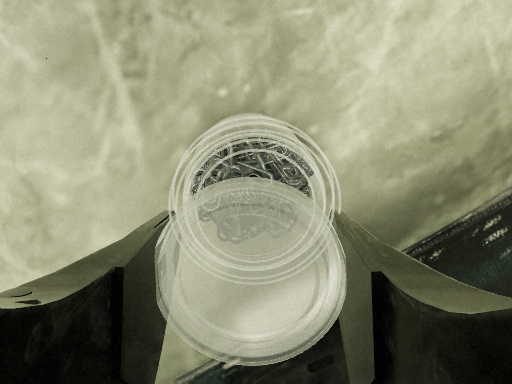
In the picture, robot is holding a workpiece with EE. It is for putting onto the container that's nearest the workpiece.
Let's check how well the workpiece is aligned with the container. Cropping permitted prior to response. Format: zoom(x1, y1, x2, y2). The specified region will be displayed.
zoom(100, 84, 400, 384)
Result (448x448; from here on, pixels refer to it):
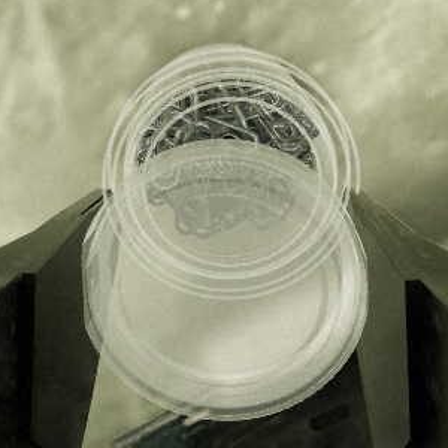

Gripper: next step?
Swing the workpiece's tail end 5 degrees to the right and 5 degrees further from the camera, pivoting on its leading end. Shift the workpiece 4.1 mm to the right and 14.7 mm nearer to the camera. Then slide it straight on.

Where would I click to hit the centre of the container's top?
(232, 187)

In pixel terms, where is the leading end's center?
(225, 269)

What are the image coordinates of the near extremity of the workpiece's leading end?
(208, 138)

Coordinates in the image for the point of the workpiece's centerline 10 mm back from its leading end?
(222, 290)

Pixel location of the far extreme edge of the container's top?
(244, 280)

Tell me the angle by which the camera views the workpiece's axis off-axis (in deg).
24

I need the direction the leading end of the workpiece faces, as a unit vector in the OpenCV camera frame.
[0.04, -0.24, 0.97]

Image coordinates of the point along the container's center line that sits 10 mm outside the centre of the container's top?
(235, 203)

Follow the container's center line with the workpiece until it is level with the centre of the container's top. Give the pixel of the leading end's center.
(222, 246)

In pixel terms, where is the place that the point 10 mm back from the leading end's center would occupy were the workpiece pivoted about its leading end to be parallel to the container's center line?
(227, 293)
